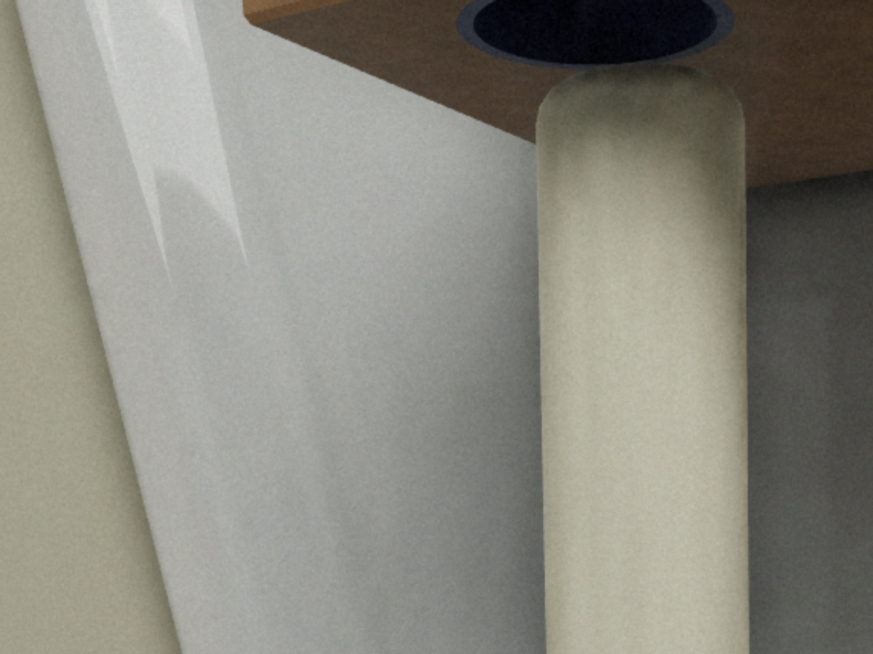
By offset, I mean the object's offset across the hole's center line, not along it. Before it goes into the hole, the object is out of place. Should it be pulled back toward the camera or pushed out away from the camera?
Pulled back
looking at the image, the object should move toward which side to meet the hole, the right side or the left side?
the left side
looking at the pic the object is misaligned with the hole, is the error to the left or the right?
to the right
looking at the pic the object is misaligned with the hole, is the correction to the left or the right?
to the left
